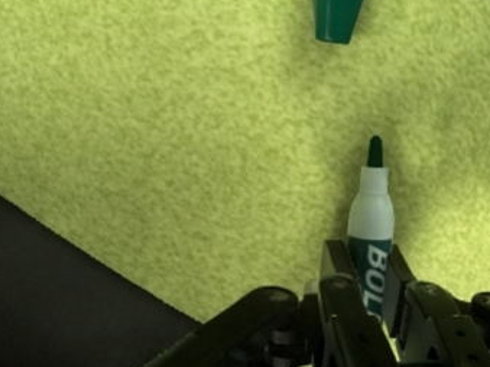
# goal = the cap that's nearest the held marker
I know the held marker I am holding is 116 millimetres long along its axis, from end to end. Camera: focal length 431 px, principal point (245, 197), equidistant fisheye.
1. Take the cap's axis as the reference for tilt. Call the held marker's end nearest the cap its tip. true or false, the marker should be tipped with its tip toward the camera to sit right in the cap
true
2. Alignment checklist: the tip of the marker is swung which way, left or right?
left
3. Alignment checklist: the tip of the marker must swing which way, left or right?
right
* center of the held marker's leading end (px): (376, 135)
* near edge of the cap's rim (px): (331, 41)
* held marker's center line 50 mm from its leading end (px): (367, 267)
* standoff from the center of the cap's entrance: 31.3 mm
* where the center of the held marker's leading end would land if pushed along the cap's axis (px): (388, 51)
